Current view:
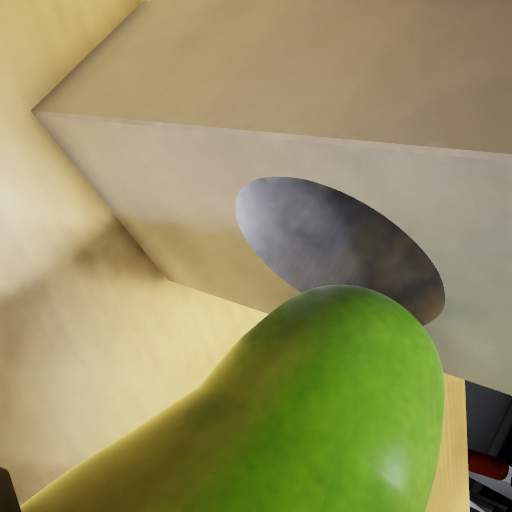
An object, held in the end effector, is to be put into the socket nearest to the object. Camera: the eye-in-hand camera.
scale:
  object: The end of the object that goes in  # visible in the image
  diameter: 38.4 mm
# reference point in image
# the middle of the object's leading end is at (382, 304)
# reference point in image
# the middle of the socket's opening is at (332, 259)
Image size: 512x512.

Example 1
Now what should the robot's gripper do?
Swing the object's tail end 6° towards the camera, pivoting on its leading end. Shift the object 11 mm left and 1 mm away from the camera. Then slide it straight in.

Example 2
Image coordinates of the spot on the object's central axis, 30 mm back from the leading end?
(293, 471)

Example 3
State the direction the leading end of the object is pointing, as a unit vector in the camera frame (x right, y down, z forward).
[0.51, -0.80, 0.31]

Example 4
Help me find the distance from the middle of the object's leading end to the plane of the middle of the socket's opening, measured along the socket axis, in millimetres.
3 mm

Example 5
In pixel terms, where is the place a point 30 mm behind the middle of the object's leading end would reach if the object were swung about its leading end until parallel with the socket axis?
(294, 469)

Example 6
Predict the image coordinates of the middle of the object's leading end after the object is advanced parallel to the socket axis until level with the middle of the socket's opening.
(391, 289)
